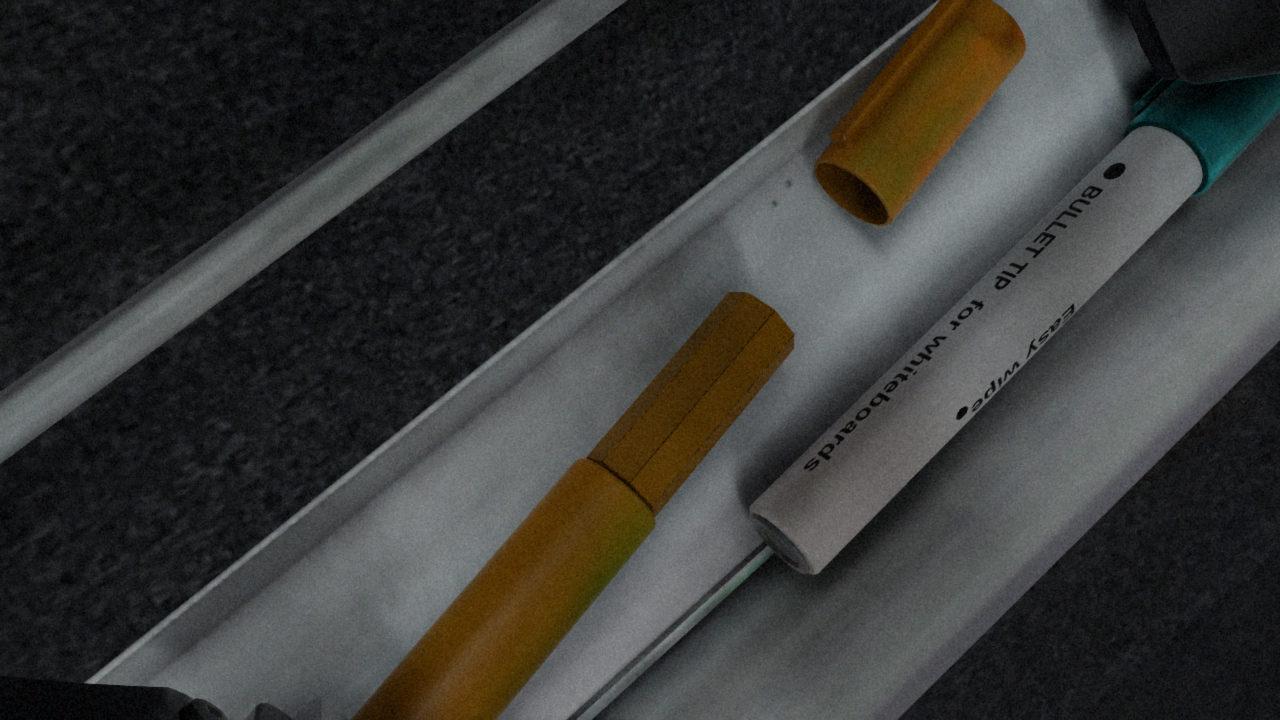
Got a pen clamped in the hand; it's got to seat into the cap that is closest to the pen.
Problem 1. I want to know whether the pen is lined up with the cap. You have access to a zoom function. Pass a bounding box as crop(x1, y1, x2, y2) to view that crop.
crop(440, 50, 990, 600)
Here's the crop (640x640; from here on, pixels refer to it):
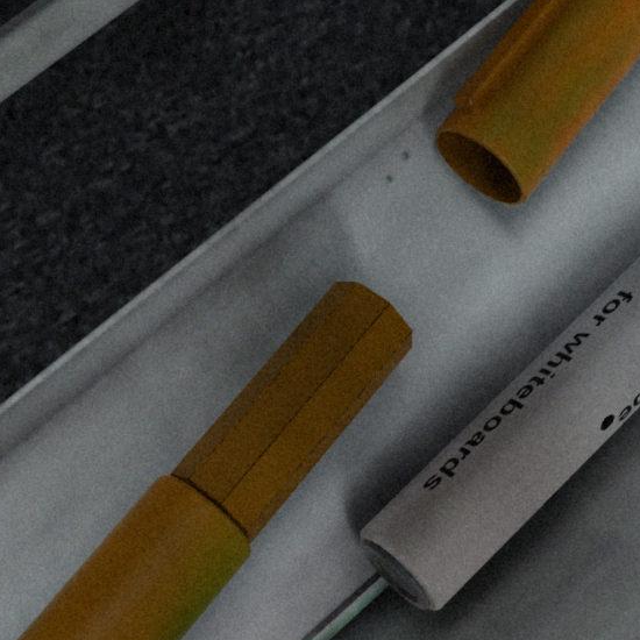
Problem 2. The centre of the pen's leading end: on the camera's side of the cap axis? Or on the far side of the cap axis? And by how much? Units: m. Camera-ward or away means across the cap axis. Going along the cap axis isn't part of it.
0.0034 m to the camera's side
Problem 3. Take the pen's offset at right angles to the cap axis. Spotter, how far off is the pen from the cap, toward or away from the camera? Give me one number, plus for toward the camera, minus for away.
+3.4 mm
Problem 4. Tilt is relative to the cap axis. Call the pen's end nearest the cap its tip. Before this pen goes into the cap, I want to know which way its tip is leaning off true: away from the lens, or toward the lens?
Away from the lens
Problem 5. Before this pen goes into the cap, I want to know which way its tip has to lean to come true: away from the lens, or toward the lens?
Toward the lens
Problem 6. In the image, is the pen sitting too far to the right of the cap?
Yes
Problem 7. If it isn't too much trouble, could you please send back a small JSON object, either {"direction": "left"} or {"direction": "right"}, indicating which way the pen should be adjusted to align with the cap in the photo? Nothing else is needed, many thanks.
{"direction": "left"}
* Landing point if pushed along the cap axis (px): [495, 170]
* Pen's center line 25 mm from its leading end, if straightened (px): [257, 453]
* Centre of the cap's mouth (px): [478, 167]
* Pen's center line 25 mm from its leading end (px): [260, 449]
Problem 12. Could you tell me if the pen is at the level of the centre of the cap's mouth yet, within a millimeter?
No
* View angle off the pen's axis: 68 deg
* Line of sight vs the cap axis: 70 deg
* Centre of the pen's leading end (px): [374, 314]
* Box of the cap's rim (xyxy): [437, 131, 520, 202]
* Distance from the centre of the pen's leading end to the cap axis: 0.0039 m
